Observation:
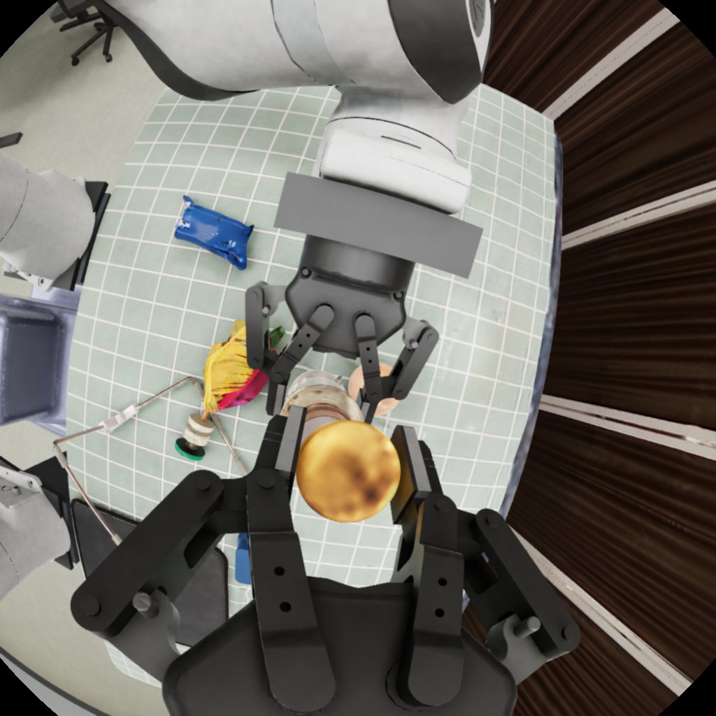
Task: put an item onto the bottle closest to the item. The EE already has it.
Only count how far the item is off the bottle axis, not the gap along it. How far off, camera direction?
1 mm too close to the camera.

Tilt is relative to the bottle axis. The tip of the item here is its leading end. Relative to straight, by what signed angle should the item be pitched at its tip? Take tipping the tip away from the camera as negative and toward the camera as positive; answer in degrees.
+14°

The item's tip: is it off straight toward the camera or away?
Away, by 14°.

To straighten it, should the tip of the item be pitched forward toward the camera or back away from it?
The tip should be pitched forward toward the camera.

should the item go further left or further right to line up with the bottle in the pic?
further left

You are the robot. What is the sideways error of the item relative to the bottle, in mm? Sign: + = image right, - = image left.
+7 mm

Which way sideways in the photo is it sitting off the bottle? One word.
right

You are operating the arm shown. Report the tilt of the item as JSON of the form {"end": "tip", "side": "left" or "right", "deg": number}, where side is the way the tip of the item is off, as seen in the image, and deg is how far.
{"end": "tip", "side": "left", "deg": 5}
